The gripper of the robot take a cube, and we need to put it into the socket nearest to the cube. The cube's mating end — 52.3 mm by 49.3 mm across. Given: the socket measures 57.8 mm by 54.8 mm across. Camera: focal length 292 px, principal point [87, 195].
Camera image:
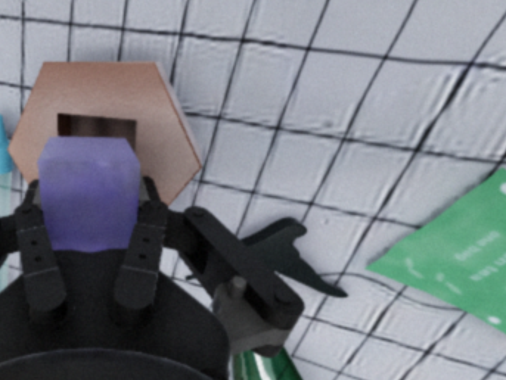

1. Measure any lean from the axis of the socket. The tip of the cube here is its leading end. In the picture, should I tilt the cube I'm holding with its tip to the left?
No

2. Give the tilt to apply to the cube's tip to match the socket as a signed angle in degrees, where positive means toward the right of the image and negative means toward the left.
+16.9°

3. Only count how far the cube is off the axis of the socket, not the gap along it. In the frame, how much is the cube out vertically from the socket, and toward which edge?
7.9 mm, toward the bottom edge

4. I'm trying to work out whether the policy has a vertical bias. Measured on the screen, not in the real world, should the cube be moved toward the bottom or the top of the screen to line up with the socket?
Top

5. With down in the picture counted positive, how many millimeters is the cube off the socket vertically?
7.9 mm
